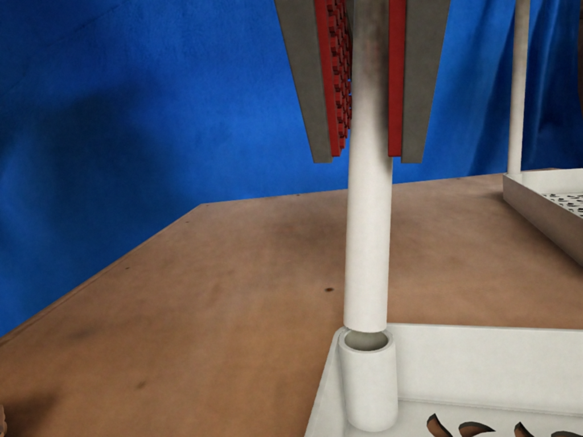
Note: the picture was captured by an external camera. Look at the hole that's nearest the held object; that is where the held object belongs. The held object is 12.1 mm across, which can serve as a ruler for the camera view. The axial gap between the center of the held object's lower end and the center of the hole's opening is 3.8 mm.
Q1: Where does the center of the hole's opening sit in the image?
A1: (365, 338)
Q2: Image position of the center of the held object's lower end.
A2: (364, 325)
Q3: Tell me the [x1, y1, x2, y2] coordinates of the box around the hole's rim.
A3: [344, 327, 387, 350]
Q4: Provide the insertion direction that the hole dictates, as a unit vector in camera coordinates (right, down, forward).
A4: [0.10, 0.97, 0.20]
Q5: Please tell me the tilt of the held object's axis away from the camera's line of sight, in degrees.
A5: 72
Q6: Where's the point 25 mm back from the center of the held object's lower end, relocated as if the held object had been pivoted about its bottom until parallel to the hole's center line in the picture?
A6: (358, 242)
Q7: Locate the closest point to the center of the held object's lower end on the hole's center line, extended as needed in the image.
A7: (365, 326)
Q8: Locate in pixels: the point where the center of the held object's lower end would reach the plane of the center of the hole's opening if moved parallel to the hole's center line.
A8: (365, 337)
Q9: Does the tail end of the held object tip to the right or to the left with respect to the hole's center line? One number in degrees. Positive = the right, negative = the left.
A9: 6
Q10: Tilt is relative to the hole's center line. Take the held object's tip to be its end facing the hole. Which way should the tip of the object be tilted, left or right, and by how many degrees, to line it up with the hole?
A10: Right, 6 degrees
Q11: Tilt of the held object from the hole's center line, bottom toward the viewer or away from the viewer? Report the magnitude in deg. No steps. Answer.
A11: 11 deg toward
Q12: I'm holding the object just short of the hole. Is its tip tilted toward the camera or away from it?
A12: Toward the camera.
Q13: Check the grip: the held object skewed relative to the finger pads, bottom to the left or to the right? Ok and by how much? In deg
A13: 0 deg
